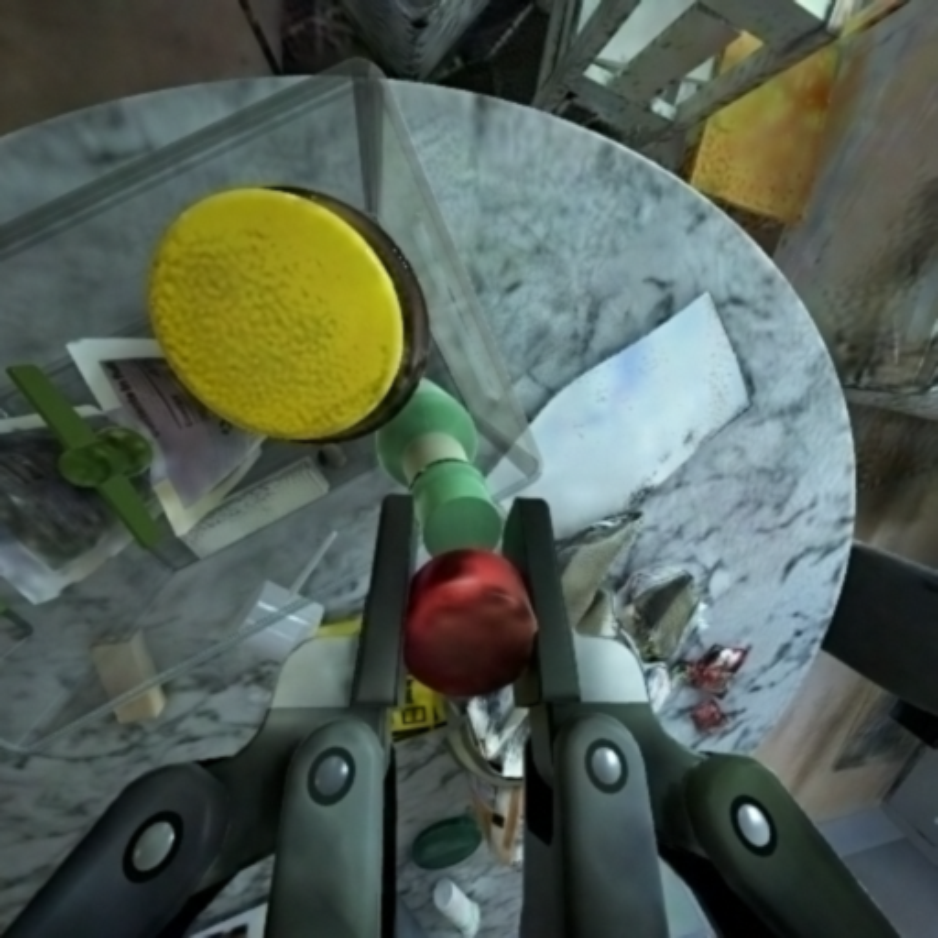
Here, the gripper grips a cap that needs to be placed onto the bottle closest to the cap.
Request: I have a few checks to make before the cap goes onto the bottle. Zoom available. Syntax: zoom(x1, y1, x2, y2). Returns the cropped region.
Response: zoom(340, 460, 620, 740)
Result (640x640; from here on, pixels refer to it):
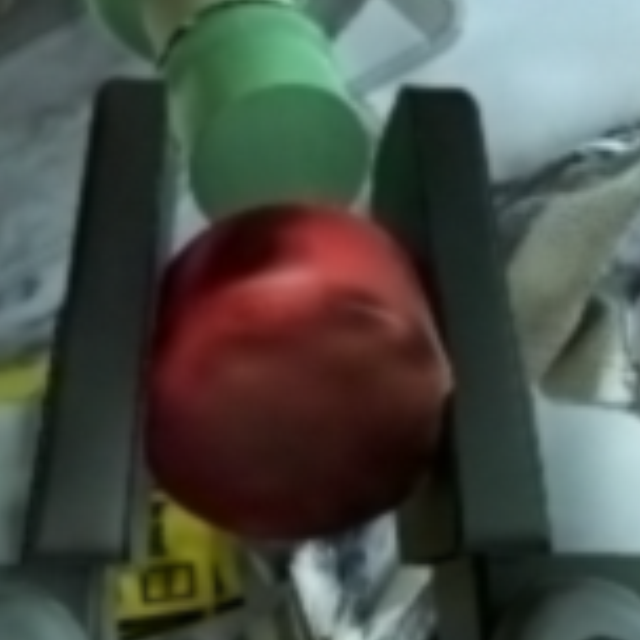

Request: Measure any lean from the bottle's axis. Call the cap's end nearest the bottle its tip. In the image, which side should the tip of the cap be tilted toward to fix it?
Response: Left

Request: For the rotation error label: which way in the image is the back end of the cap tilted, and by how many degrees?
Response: Left, 10.1°

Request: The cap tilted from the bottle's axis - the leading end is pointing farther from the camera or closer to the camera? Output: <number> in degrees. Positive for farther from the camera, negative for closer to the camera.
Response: 3.2

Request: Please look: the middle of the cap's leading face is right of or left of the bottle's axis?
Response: Left

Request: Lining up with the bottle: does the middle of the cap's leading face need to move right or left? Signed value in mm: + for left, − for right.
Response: -4.7
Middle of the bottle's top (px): [282, 167]
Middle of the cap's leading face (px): [288, 315]
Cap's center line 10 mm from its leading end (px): [292, 403]
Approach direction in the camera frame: [-0.22, -0.34, 0.91]
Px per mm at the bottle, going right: 8.6
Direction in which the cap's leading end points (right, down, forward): [-0.04, -0.35, 0.94]
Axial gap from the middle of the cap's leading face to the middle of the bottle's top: 24.9 mm
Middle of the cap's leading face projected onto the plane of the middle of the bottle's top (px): [241, 172]
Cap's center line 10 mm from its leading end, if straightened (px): [316, 400]
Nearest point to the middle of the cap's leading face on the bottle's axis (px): [341, 305]
